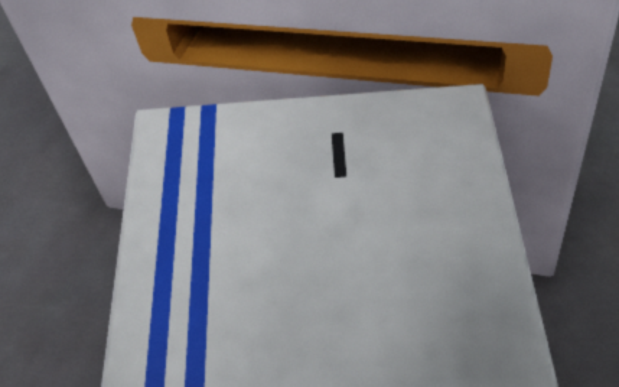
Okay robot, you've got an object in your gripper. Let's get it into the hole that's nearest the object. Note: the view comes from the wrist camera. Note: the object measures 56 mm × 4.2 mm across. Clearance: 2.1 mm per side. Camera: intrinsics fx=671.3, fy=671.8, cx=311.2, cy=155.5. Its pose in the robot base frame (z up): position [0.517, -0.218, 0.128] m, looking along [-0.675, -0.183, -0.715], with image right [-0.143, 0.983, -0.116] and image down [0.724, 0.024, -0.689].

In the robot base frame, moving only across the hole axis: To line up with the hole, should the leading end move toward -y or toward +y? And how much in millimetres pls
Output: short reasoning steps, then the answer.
Move to the right ≈ -0.5 mm, along [0.12, 0.91, -0.40]
Move away from the viewer ≈ 0.1 mm, along [-0.05, -0.39, -0.92]
y: -0.5 × 0.91 + 0.1 × -0.39 = -0.5 mm
Answer: 0.5 mm -y
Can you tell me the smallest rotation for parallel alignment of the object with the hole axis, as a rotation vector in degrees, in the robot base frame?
[-1, -11, -17]
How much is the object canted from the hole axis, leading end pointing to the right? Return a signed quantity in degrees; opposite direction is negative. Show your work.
Leading end at [309, 102]
30 mm back along its center line: [319, 274]
If it were straight, that would be at [248, 251]
The difference has a component of 74.8 px to the right
At about 7.4 px/mm, that's 74.8 / 7.4 = 10.1 mm
Its back end leans asin(10.1 / 30) = 20° that way, so its leading end points to the left
Answer: -20
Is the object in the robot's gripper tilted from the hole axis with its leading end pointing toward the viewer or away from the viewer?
toward
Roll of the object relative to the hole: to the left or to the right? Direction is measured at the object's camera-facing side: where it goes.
right
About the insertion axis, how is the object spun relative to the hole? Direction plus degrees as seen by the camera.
CW 4°
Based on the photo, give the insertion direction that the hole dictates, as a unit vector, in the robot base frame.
[-0.99, 0.13, 0.00]
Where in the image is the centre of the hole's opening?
[325, 54]
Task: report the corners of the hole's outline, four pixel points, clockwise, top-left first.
[163, 23], [507, 47], [502, 88], [175, 60]
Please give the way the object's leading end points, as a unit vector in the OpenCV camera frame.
[-0.04, -0.83, 0.55]
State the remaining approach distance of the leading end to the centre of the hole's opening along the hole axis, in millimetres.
12.3 mm
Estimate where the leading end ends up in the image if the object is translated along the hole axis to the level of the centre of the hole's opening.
[328, 55]
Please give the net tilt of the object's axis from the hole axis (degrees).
20
